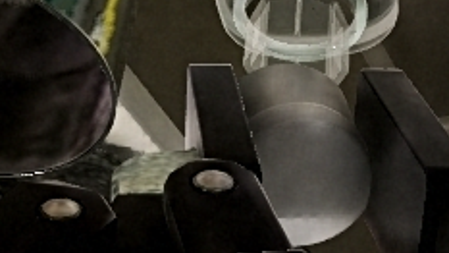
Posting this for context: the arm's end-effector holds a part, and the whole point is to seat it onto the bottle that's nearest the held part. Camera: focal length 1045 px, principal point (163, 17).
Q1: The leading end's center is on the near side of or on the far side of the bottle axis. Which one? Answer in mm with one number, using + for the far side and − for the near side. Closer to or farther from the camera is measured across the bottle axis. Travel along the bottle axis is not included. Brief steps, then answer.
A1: Leading end at (281, 122), bottle at (295, 68)
Gap along the axis ≈ 10.0 mm
Pushed straight on, it lands at (284, 78)
Its miss has a component of 10.8 px to the far side
Scale that way ≈ 3.83 px/mm
Offset = 10.8 / 3.83 = 2.8 mm
So: 2.8

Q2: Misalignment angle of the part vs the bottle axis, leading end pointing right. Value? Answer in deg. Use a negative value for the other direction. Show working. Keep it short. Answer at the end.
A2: Leading end at (281, 122)
10 mm back along its center line: (290, 155)
If it were straight, that would be at (277, 170)
The difference has a component of 12.5 px right
At about 6.24 px/mm, that's 12.5 / 6.24 = 2.0 mm
Its tail end leans asin(2.0 / 10) = 12° that way, so its leading end points left
So: -12

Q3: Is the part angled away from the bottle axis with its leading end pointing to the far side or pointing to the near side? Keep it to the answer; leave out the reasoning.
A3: Far side

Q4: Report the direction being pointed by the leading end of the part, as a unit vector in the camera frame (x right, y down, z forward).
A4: [-0.06, -0.43, 0.90]

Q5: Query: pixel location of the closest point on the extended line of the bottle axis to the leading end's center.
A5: (292, 113)

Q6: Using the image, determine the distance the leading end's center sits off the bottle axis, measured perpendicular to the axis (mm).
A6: 3.3 mm
